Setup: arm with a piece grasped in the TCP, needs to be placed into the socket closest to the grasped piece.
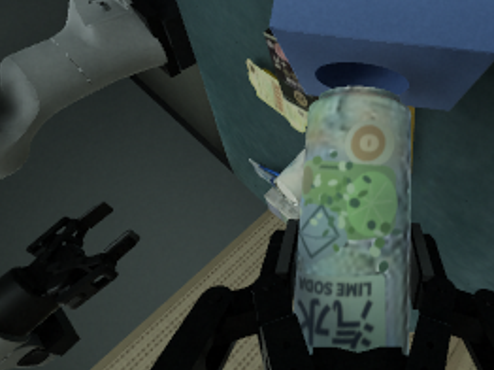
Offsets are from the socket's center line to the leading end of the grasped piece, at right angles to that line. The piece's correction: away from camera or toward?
Away from the camera.
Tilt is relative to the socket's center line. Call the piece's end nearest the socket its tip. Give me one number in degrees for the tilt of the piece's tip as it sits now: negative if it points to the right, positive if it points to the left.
+4°
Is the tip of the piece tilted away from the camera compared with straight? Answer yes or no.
yes
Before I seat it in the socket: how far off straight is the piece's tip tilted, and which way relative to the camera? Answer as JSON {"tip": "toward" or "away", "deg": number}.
{"tip": "away", "deg": 2}
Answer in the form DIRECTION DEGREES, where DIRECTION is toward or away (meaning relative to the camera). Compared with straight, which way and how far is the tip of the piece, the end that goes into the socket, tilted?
away 2
